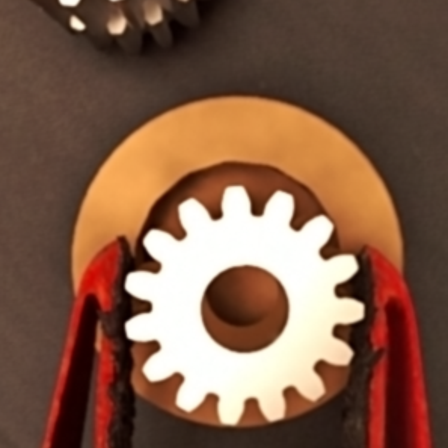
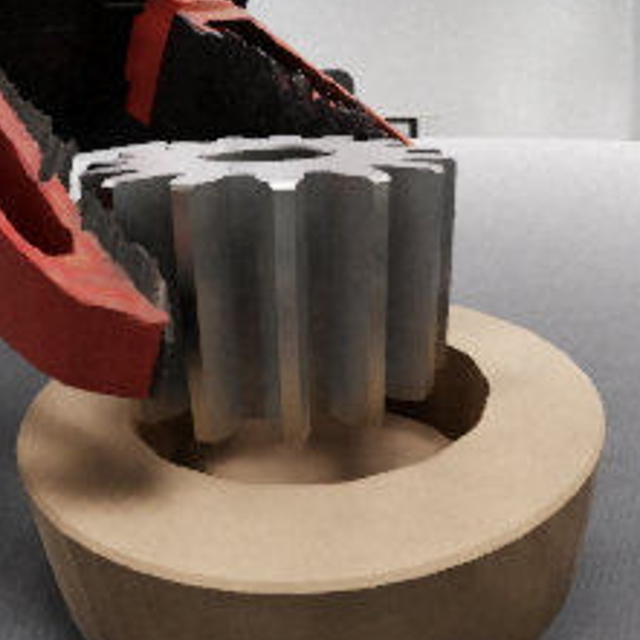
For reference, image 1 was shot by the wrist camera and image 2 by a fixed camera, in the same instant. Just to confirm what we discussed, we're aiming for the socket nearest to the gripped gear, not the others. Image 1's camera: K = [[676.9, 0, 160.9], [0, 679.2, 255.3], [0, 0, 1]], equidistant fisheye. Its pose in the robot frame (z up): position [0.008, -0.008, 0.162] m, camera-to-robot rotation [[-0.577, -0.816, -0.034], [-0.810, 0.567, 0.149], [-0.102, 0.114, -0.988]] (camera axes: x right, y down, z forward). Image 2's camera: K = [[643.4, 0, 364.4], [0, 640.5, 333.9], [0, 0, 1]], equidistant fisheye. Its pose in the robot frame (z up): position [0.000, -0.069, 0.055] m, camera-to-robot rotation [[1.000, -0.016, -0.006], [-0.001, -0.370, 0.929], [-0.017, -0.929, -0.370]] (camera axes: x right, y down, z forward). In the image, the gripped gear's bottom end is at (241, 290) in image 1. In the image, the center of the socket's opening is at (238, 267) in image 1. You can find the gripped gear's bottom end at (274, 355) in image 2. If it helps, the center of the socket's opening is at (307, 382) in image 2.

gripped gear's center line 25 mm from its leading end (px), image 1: (244, 309)
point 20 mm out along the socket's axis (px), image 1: (239, 281)
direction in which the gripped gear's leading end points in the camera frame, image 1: [0.10, -0.08, 0.99]
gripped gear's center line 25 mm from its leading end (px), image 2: (267, 154)
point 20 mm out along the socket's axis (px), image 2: (298, 222)
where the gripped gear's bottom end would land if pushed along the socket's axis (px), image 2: (276, 375)
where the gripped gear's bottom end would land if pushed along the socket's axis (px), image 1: (241, 288)
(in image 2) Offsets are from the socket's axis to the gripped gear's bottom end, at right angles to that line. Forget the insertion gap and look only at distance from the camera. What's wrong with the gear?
Too far from the camera.
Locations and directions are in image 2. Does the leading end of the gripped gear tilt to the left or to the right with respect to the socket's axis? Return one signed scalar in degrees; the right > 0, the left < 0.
-1
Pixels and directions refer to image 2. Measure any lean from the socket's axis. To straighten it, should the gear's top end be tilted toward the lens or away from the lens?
Away from the lens, 2 degrees.
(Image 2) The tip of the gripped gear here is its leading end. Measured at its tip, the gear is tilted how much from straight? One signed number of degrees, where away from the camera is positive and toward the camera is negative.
+2°
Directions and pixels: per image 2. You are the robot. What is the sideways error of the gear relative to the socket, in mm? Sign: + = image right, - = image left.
-4 mm
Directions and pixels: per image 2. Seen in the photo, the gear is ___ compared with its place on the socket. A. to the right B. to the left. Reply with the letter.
B
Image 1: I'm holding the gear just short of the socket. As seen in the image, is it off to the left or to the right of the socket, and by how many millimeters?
To the right, 1 mm
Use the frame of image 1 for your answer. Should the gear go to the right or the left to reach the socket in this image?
The left
